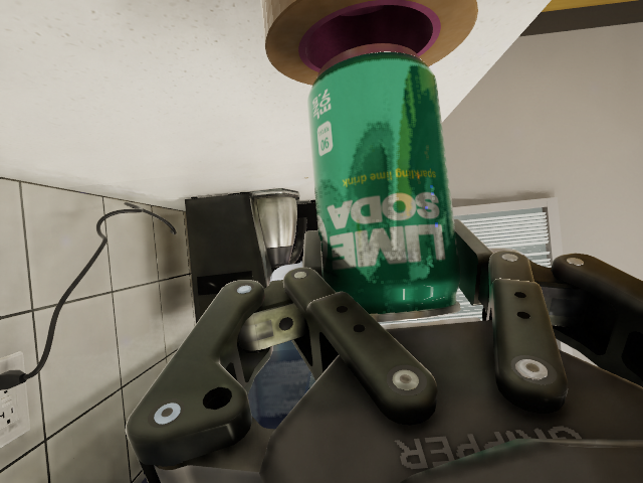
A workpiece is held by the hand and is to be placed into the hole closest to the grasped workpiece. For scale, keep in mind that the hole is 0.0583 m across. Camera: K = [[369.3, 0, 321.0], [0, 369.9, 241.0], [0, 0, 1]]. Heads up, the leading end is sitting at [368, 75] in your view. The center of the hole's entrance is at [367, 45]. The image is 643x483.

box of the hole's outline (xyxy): [305, 5, 432, 74]
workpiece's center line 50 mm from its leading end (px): [379, 183]
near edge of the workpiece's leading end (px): [364, 43]
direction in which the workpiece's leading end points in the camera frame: [-0.09, -0.99, 0.10]
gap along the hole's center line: 0.0163 m
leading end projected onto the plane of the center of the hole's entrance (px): [364, 39]
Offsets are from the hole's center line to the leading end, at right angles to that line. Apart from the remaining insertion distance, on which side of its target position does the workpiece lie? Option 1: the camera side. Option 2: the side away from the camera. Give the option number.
1
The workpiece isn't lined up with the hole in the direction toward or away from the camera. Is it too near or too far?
Too near
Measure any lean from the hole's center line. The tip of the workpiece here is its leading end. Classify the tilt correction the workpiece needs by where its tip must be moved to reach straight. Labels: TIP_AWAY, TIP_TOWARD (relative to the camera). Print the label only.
TIP_TOWARD
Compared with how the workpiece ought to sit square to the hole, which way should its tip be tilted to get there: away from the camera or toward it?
Toward it
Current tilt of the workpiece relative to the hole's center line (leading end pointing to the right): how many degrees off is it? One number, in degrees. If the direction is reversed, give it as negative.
-0.5
